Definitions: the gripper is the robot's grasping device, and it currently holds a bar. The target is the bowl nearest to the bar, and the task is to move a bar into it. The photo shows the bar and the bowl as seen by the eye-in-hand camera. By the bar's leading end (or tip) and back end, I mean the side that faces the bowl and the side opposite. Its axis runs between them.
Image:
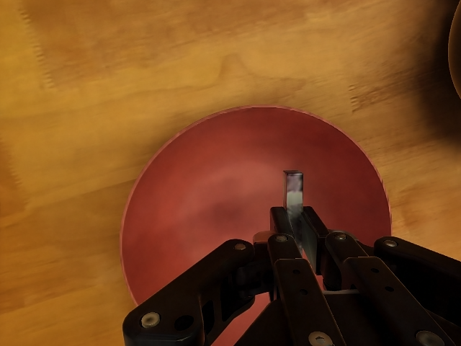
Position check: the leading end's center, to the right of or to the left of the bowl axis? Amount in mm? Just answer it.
right, 16.0 mm

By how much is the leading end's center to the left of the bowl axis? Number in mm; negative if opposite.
-16.0
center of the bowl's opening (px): (262, 247)
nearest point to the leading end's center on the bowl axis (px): (263, 249)
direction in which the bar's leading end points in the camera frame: [-0.02, -0.15, 0.99]
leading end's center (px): (290, 217)

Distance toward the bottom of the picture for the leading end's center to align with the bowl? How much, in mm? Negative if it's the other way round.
19.6

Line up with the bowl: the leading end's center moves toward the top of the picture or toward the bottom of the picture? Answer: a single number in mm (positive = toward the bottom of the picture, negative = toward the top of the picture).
19.6

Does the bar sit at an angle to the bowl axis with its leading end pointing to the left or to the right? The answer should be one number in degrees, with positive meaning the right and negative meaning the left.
4.0
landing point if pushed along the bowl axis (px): (288, 215)
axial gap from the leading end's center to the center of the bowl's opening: 3.2 mm
